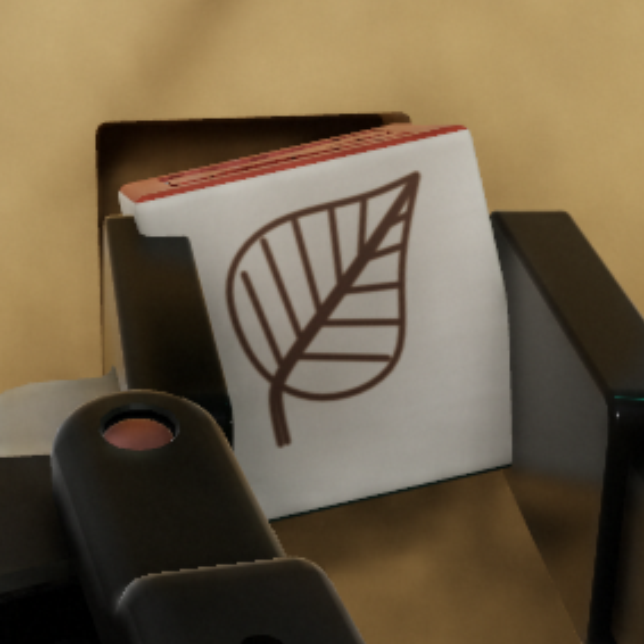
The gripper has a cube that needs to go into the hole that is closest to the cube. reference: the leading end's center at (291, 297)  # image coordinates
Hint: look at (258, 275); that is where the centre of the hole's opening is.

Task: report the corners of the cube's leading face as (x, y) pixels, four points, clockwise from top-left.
(114, 186), (402, 121), (467, 408), (179, 475)
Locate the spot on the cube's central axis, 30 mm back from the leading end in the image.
(339, 330)
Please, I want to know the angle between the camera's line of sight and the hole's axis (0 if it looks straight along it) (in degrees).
7 degrees
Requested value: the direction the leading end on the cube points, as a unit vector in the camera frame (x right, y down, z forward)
[-0.03, 0.01, 1.00]
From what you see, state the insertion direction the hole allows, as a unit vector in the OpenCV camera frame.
[0.00, 0.02, 1.00]
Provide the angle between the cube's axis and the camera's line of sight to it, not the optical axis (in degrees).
10 degrees
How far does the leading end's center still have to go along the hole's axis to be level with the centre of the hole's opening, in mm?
Can't tell exactly from nearly end-on: roughly 0 to 21 mm. A side view would help.
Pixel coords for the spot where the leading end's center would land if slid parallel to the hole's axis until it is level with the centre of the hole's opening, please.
(285, 292)
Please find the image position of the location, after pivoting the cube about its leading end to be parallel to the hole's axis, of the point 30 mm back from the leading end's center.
(331, 329)
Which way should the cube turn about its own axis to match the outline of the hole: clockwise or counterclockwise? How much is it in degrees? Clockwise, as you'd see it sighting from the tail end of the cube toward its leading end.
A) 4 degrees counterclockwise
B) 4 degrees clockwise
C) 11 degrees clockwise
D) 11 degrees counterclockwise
C
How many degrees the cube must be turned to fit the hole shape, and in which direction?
11° clockwise
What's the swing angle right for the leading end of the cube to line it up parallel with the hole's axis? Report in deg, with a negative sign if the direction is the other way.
1
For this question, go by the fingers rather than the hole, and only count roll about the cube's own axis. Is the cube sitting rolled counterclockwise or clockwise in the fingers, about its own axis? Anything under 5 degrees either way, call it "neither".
Counterclockwise
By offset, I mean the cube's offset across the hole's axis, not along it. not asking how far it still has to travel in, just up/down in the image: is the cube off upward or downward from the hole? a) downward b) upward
a
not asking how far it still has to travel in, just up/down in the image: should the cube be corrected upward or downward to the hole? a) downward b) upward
b
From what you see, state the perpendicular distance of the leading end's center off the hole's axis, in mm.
3.4 mm
